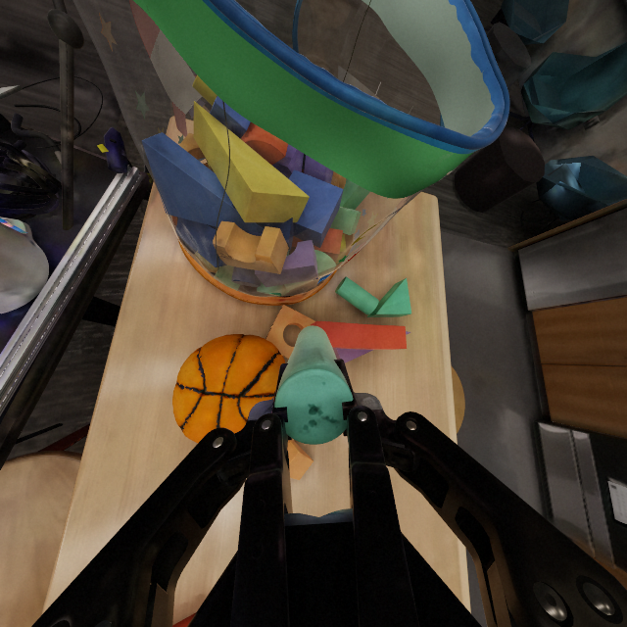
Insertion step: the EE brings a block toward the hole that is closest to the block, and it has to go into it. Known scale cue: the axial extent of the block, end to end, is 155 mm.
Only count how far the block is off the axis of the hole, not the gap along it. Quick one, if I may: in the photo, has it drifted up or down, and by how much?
Down, 16 mm
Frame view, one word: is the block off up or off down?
down
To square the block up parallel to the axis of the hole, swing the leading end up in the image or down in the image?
Down
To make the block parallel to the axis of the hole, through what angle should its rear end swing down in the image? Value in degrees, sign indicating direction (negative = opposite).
-15
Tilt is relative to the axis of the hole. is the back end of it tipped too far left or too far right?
left
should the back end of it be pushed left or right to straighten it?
right
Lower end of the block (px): (312, 340)
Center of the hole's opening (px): (294, 334)
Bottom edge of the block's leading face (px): (312, 356)
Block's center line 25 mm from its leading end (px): (312, 345)
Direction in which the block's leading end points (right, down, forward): [0.00, -0.07, 1.00]
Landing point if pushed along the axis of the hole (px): (297, 344)
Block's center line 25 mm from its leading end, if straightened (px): (318, 339)
